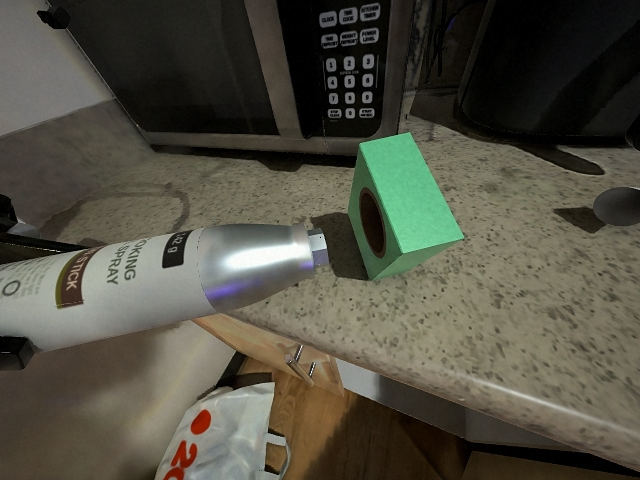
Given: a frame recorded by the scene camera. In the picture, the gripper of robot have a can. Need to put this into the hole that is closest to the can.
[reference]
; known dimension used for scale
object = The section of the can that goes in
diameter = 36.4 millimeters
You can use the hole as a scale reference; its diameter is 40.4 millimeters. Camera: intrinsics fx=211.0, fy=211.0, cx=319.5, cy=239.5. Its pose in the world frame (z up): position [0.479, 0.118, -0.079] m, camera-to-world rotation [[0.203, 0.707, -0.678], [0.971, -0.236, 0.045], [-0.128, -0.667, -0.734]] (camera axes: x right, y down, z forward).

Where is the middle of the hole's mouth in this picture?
[371, 223]
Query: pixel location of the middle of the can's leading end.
[324, 246]
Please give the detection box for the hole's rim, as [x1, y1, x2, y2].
[360, 192, 383, 253]
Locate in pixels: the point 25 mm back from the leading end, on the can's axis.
[285, 254]
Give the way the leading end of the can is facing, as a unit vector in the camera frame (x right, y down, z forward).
[0.98, -0.19, 0.09]
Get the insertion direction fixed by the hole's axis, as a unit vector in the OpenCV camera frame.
[0.97, -0.24, 0.04]
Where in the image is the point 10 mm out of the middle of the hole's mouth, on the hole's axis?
[356, 226]
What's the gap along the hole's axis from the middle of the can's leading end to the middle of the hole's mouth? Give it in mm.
34 mm
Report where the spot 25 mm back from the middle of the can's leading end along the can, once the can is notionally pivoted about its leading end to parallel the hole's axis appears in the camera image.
[286, 256]
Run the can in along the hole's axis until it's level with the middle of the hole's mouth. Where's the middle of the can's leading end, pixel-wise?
[374, 234]
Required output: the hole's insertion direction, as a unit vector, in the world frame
[0.00, 1.00, 0.00]
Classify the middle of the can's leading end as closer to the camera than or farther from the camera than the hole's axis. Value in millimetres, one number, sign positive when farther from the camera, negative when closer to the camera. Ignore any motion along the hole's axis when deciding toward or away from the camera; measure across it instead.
-1
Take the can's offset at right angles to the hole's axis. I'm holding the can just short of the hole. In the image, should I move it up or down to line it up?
up
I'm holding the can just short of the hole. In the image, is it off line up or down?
down
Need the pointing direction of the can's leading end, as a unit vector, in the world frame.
[0.00, 1.00, -0.06]
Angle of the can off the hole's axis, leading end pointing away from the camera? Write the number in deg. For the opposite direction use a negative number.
+3
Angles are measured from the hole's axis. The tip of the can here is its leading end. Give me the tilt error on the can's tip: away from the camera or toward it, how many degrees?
Away from the camera, 3°
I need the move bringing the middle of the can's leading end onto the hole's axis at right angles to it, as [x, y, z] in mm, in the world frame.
[-6.7, 0.0, 4.1]
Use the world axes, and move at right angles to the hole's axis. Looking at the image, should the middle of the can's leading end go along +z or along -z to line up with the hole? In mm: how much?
4 mm +z
